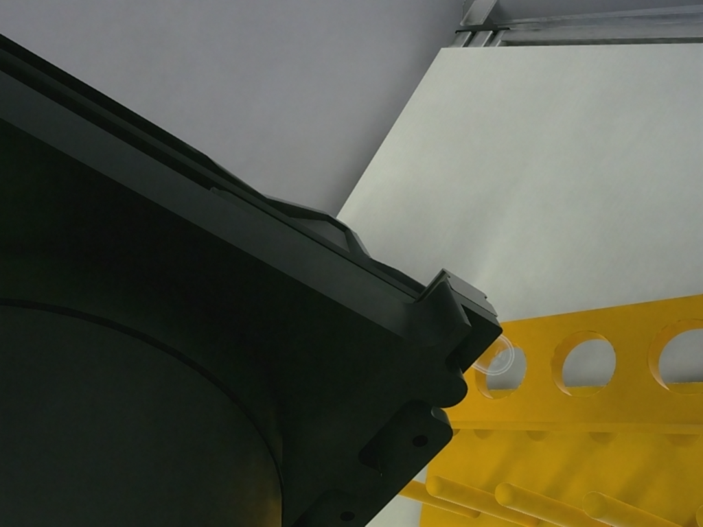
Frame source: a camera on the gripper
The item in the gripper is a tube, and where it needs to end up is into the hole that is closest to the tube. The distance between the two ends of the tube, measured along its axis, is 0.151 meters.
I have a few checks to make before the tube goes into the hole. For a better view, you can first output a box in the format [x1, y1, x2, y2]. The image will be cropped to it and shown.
[440, 310, 570, 440]
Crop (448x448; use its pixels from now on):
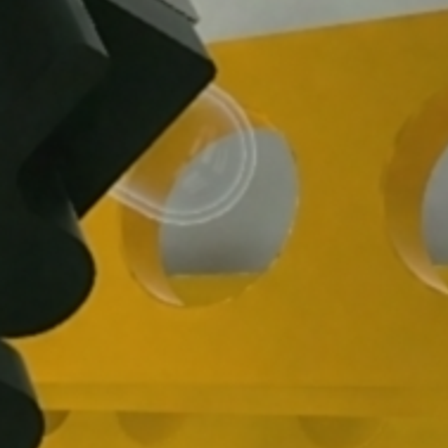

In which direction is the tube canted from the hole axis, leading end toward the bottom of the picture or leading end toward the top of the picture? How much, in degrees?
0 degrees

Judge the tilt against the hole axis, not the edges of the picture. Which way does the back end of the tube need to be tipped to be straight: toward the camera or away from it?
The back end needs to be tipped toward the camera.

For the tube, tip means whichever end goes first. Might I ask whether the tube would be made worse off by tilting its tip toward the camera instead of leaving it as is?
Yes

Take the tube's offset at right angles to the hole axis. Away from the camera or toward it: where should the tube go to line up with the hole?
Away from it

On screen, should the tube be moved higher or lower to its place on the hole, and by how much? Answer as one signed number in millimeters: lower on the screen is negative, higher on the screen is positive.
-3.6 mm

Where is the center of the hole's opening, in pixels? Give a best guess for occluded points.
(204, 203)

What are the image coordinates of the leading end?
(232, 179)

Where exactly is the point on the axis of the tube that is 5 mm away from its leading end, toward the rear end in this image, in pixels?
(197, 160)

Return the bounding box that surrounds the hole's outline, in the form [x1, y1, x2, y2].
[118, 104, 295, 305]

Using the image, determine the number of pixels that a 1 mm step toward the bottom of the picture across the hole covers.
9.4

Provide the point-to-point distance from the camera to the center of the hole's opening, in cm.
22.0 cm

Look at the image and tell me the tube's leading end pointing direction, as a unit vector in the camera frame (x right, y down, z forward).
[0.81, 0.47, 0.34]

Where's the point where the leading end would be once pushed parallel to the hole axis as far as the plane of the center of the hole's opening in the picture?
(251, 190)
